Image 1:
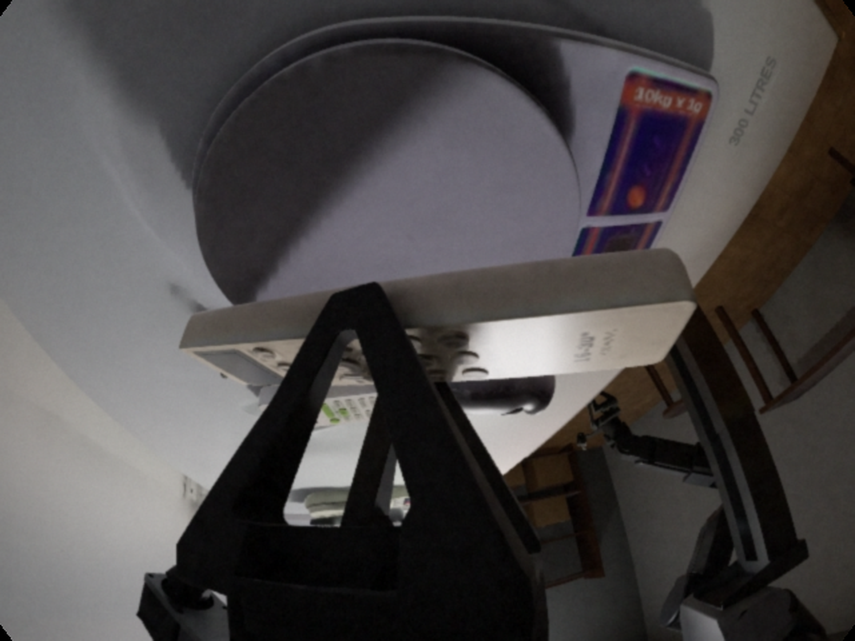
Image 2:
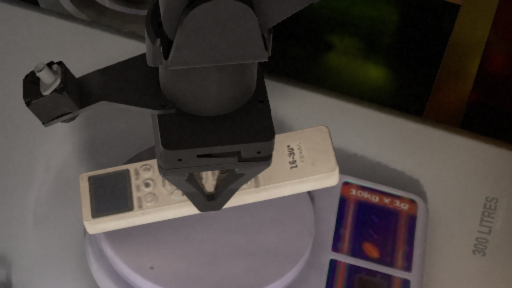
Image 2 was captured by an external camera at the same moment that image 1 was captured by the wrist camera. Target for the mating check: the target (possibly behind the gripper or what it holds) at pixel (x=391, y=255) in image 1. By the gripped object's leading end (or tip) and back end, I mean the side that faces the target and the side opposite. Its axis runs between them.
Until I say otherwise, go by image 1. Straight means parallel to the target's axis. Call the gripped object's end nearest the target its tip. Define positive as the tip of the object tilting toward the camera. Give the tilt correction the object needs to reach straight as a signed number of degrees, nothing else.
-10
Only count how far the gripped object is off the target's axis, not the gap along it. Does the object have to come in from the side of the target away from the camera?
Yes
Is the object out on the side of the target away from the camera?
Yes
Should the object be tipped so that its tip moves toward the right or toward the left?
Its tip should move toward the left.
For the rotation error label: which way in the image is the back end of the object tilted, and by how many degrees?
Left, 10°
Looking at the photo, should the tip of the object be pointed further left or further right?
It should be pointed further left.
